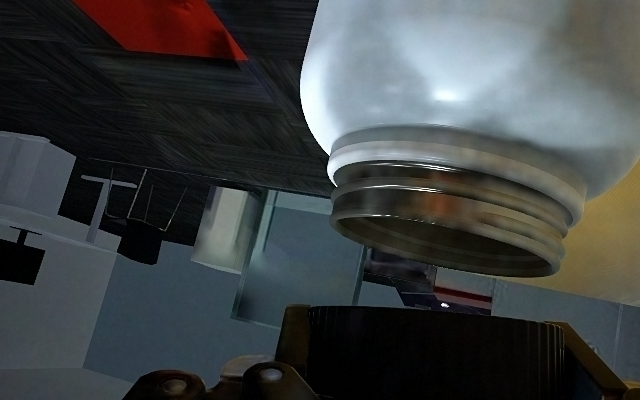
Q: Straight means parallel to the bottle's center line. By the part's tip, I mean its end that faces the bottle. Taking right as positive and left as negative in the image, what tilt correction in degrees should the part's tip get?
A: 8.8°

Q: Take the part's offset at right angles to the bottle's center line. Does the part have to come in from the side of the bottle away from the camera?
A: Yes

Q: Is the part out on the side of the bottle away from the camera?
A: Yes

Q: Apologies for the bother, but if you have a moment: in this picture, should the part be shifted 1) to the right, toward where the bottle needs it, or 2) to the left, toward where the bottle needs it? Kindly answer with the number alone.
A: 2

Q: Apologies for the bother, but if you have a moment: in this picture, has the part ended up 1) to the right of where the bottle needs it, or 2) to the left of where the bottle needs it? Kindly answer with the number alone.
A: 1

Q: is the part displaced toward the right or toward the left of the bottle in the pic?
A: toward the right
